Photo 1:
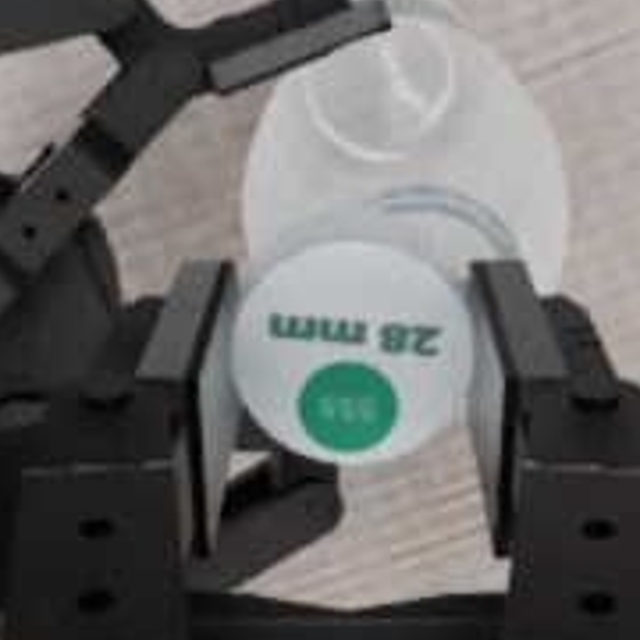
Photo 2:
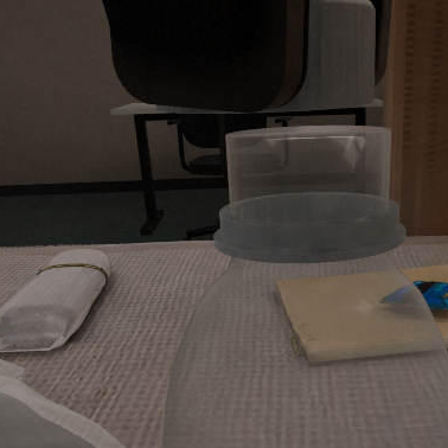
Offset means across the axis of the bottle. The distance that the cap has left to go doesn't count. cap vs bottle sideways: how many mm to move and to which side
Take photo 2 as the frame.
6.2 mm, right
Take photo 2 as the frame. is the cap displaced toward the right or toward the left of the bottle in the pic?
toward the left
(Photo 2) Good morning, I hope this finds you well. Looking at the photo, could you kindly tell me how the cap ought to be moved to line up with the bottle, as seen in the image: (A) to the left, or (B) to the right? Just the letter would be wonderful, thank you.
B
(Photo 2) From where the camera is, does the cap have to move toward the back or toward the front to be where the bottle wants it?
back
